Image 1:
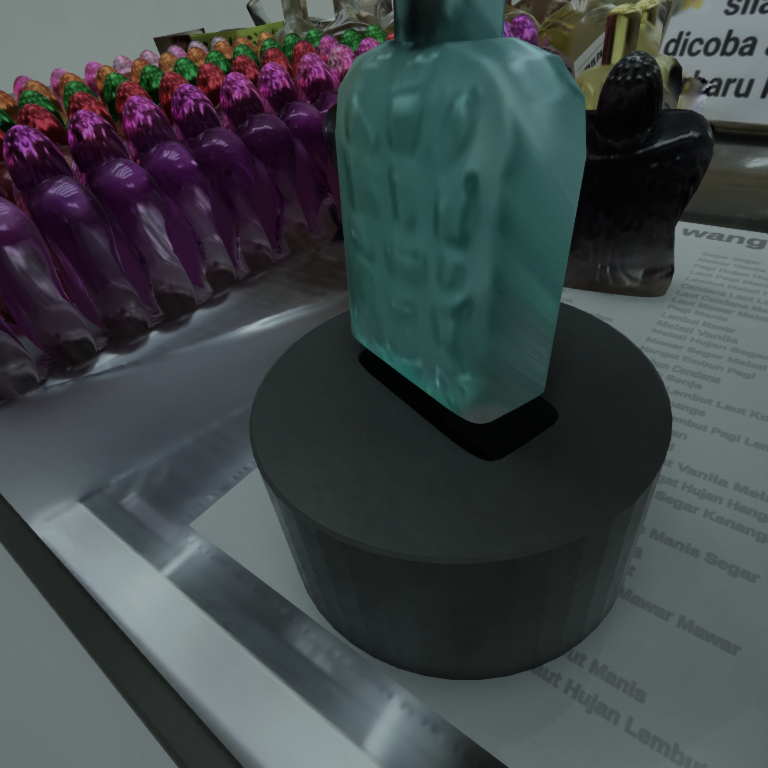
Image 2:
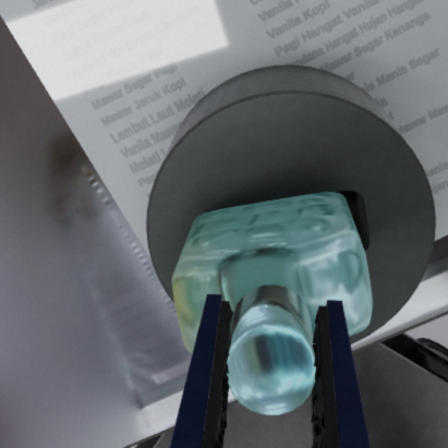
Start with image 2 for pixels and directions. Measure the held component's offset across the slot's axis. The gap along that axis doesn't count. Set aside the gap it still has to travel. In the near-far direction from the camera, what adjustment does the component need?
Move it farther from the camera.
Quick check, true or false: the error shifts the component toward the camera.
True
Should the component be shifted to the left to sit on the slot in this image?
No
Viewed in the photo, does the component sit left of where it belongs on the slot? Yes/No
Yes
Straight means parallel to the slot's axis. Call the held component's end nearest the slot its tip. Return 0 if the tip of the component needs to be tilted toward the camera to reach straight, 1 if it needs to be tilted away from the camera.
0
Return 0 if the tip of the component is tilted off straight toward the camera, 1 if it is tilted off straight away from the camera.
1
